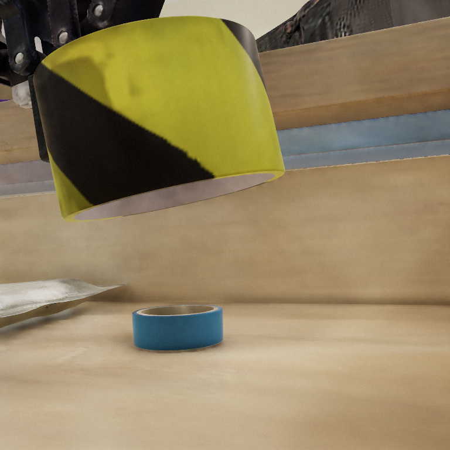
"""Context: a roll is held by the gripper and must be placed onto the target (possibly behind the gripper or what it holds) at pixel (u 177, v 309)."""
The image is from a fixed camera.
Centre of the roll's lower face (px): (176, 198)
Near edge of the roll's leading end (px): (176, 185)
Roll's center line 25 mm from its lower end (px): (162, 135)
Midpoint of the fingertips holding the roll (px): (77, 158)
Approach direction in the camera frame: [0.04, 1.00, -0.03]
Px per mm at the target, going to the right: 2.6
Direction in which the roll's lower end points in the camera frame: [0.22, 0.98, -0.02]
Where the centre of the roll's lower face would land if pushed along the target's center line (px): (180, 309)
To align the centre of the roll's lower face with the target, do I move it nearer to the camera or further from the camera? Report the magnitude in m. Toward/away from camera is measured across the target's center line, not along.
Hard to tell from this view: probably between 0.012 m nearer and 0.001 m further. I'd look again from closer, or from another side.
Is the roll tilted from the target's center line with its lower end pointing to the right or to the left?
Right
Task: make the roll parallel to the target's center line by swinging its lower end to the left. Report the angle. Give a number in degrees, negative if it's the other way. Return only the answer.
10.2
